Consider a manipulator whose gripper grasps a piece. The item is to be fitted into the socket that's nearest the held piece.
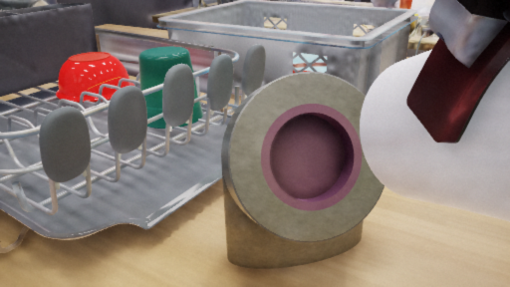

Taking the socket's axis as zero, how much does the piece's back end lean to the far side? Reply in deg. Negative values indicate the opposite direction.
+5
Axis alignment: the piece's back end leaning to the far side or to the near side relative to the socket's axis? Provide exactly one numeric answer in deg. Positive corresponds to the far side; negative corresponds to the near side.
+5
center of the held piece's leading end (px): (420, 128)
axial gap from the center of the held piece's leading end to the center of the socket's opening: 127.3 mm
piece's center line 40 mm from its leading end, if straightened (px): (487, 125)
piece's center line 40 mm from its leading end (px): (494, 123)
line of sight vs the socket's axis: 21°
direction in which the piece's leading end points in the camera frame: [-0.31, 0.02, 0.95]
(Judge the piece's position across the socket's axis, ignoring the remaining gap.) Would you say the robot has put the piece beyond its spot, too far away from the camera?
Yes
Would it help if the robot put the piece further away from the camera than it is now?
No
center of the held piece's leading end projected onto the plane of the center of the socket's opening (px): (316, 133)
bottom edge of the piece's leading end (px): (419, 199)
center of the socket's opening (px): (312, 157)
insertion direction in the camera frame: [-0.23, 0.00, 0.97]
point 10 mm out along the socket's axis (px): (317, 157)
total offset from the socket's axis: 17.5 mm
